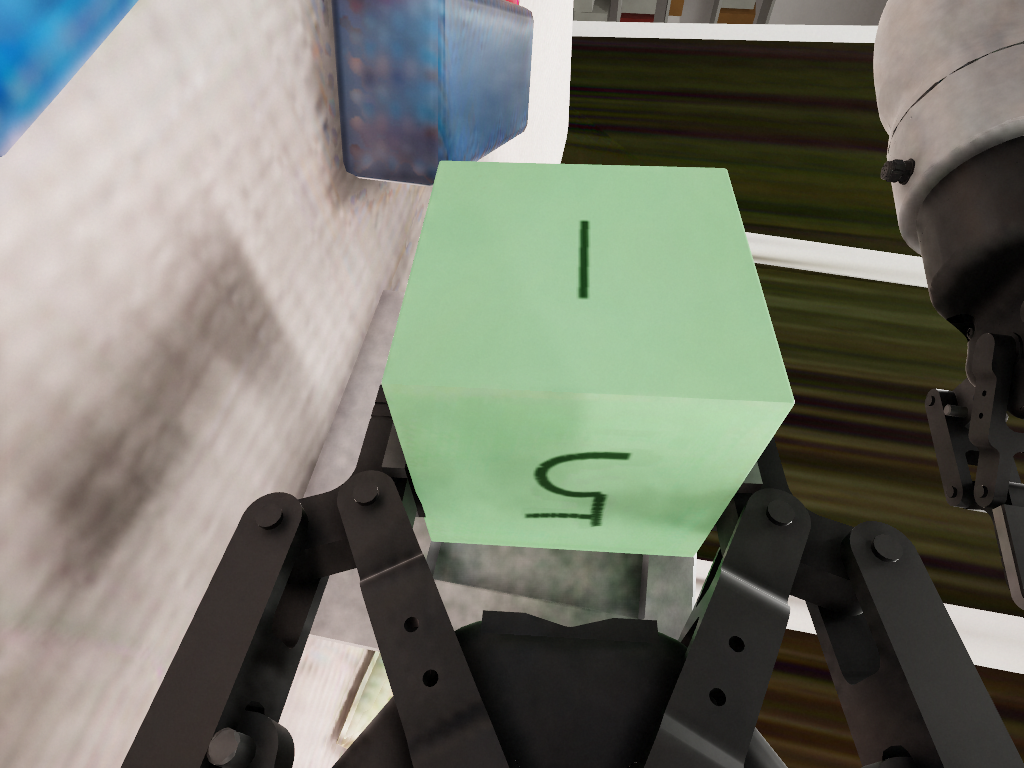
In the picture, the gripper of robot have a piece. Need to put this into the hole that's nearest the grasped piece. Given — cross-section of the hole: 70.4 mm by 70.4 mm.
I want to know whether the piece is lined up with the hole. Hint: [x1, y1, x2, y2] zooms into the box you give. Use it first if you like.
[140, 178, 730, 768]
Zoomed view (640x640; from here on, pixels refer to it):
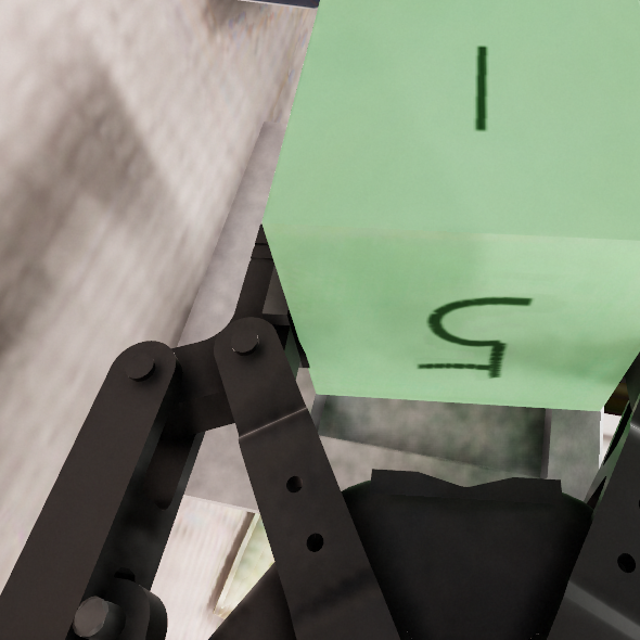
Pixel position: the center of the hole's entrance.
(442, 339)
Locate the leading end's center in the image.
(458, 282)
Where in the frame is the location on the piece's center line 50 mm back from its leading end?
(472, 157)
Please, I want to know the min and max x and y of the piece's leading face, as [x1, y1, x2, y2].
[315, 183, 601, 412]
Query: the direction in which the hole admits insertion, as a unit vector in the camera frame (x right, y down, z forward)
[0.05, 0.50, 0.86]
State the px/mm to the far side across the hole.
3.0
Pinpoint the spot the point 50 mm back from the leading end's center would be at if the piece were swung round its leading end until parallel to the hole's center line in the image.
(463, 181)
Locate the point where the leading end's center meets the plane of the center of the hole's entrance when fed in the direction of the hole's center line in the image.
(456, 322)
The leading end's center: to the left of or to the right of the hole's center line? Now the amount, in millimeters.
Right, 4 mm
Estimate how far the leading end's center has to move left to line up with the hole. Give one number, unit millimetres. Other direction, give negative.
4
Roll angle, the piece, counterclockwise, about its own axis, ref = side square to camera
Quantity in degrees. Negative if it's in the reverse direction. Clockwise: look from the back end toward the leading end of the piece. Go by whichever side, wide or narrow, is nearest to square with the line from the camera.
5
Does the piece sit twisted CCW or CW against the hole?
It sits twisted 7° CCW.
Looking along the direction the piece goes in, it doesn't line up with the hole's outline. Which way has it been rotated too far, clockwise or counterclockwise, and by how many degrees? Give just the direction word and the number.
counterclockwise 7
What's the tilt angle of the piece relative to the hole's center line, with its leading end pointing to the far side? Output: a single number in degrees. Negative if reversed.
-8
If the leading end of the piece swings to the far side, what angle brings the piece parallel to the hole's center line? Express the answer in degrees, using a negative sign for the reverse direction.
8
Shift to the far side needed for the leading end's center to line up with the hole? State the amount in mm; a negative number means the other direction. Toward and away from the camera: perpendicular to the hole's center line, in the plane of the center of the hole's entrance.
-6
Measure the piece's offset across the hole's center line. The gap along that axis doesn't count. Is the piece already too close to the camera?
No
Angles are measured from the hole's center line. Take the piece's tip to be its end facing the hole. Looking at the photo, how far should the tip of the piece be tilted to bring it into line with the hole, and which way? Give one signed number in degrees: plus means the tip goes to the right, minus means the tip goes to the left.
2°
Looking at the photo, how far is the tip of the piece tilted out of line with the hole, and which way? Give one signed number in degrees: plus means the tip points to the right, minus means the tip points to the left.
-2°
